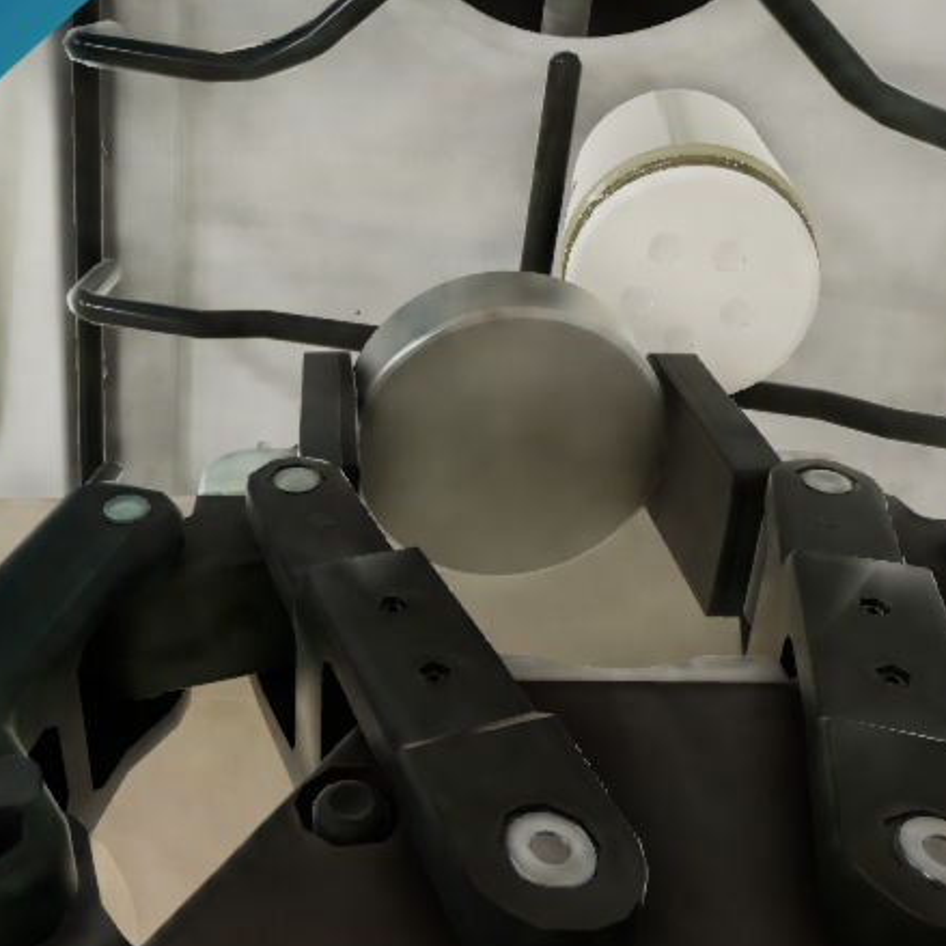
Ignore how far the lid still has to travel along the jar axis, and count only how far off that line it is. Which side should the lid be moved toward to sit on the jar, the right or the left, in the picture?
right
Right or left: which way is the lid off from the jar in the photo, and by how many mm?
Left, 28.3 mm
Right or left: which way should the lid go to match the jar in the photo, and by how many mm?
Right, 28.3 mm
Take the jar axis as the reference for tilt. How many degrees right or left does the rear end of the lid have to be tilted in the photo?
14° left.
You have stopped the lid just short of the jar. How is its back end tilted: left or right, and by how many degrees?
Right, 14°
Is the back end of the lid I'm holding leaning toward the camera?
No.
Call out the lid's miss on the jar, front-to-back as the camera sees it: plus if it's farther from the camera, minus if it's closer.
+9.8 mm
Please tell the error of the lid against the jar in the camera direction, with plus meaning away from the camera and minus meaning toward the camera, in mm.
+9.8 mm
